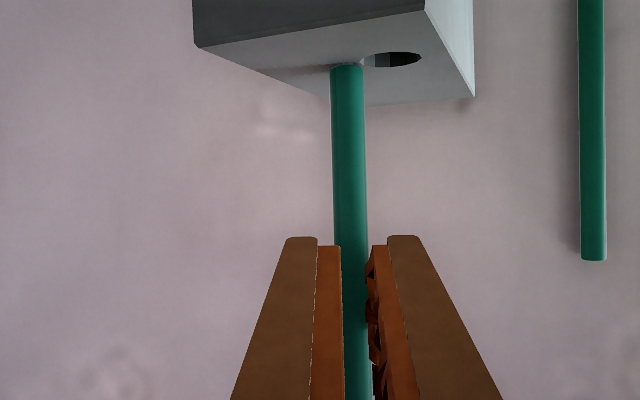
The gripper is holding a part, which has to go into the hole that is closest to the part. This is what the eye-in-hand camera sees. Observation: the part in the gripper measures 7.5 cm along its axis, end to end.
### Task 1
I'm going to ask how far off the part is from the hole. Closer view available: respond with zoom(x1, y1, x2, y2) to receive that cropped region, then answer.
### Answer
zoom(250, 20, 510, 280)
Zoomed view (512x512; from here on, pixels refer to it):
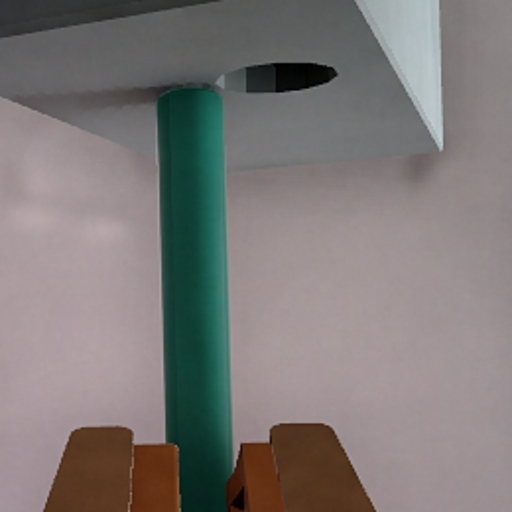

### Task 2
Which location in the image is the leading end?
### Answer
x=189, y=95

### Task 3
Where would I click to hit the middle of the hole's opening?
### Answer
x=276, y=78

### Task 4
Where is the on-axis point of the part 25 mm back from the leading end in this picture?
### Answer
x=198, y=436

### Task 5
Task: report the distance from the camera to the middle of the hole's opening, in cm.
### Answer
7.1 cm

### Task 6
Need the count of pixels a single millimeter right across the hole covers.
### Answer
14.2

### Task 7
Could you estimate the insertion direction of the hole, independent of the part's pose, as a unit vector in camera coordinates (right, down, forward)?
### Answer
[-0.04, -1.00, -0.03]

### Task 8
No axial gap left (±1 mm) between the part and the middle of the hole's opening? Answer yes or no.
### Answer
yes

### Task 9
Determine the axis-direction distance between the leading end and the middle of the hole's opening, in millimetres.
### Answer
0.4 mm

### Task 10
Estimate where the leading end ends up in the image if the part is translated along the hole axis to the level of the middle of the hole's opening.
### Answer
x=188, y=90

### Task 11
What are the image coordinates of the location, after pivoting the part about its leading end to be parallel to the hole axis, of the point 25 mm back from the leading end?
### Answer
x=200, y=434

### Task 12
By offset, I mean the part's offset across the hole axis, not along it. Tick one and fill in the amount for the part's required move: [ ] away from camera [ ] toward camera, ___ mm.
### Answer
Toward camera, 1.9 mm

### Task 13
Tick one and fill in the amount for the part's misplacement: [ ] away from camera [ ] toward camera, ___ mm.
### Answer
Away from camera, 1.9 mm

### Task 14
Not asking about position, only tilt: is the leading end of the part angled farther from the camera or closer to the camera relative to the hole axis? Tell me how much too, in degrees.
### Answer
farther, 4°

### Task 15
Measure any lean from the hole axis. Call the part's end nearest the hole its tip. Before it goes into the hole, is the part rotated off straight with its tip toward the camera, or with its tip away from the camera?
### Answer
It's rotated with its tip away from the camera.

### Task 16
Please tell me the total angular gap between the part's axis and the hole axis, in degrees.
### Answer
4°

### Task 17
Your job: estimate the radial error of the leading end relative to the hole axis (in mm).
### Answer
6.6 mm
